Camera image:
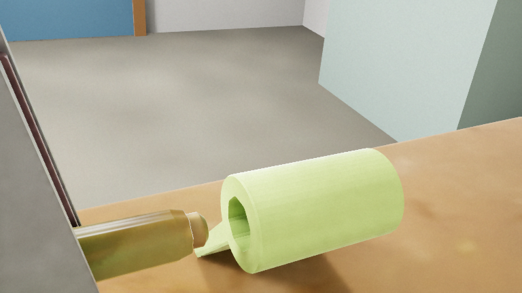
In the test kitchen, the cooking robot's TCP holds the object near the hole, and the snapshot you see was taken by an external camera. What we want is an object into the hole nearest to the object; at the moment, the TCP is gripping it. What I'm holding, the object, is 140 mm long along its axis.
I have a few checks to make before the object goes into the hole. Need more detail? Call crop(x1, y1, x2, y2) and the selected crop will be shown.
crop(60, 23, 330, 293)
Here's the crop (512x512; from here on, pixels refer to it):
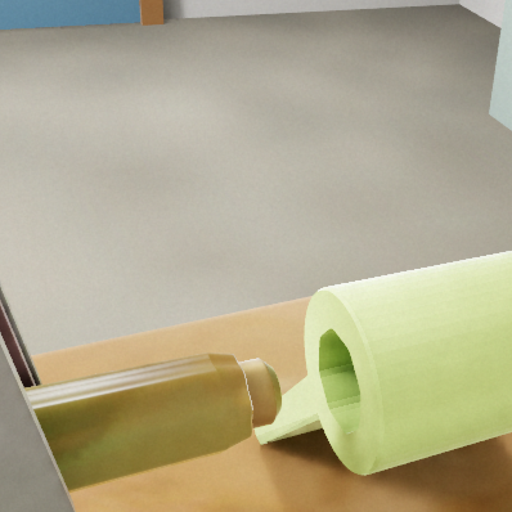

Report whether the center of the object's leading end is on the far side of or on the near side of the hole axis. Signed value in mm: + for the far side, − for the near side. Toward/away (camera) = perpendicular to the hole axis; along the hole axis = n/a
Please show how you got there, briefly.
Leading end at x=273, y=389, hole at x=338, y=381
Gap along the axis ≈ 10.8 mm
Pushed straight in, it lands at x=339, y=373
Its miss has a component of 2.4 px to the near side
Scale that way ≈ 2.18 px/mm
Offset = 2.4 / 2.18 = 1.1 mm
Answer: -1.1

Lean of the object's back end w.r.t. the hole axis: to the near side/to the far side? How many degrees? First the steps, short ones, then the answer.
Leading end at x=273, y=389
20 mm back along its center line: x=140, y=419
If it were straight, that would be at x=139, y=421
The difference has a component of 0.4 px to the near side
At about 0.96 px/mm, that's 0.4 / 0.96 = 0.4 mm
Its back end leans asin(0.4 / 20) = 1° that way, so its leading end points to the far side
Answer: near side, 1°

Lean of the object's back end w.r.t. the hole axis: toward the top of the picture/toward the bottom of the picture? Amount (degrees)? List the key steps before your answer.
Leading end at x=273, y=389
20 mm back along its center line: x=140, y=419
If it were straight, that would be at x=139, y=421
The difference has a component of 1.4 px toward the top of the picture
At about 7.14 px/mm, that's 1.4 / 7.14 = 0.2 mm
Its back end leans asin(0.2 / 20) = 1° that way, so its leading end points toward the bottom of the picture
Answer: up, 1°

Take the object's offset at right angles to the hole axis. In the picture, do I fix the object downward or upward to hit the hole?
Fix it downward in the picture.

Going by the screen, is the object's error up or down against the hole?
The error is up on the screen.

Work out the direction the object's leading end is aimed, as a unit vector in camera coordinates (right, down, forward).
[0.89, -0.14, 0.43]

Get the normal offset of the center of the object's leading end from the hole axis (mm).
1.6 mm
